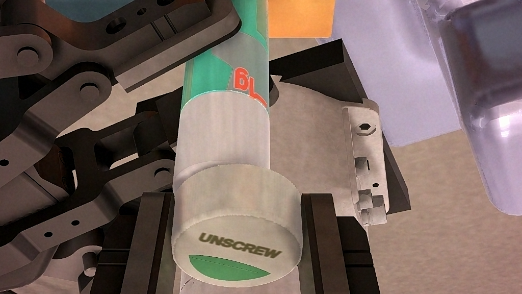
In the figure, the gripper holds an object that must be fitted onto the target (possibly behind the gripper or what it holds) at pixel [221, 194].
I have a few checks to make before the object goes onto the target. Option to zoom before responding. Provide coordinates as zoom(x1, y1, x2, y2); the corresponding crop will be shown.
zoom(130, 80, 340, 290)
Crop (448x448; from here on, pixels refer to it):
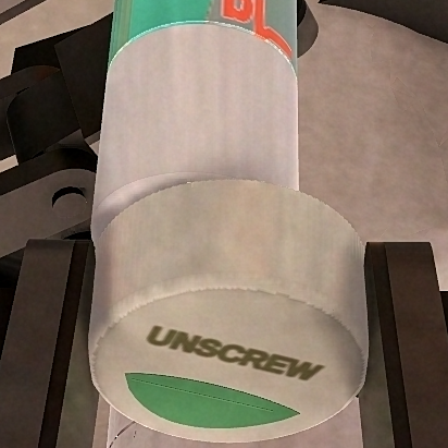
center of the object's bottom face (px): [230, 269]
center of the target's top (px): [194, 243]
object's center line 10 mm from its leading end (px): [229, 341]
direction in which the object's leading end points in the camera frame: [-0.01, -0.72, 0.69]
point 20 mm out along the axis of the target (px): [186, 398]
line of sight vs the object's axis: 52 degrees
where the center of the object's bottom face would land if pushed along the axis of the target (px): [231, 244]
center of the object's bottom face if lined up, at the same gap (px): [193, 268]

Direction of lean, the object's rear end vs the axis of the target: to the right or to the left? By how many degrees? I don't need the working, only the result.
right, 1 degree

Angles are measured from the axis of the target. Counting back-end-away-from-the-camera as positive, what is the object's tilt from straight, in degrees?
-5 degrees
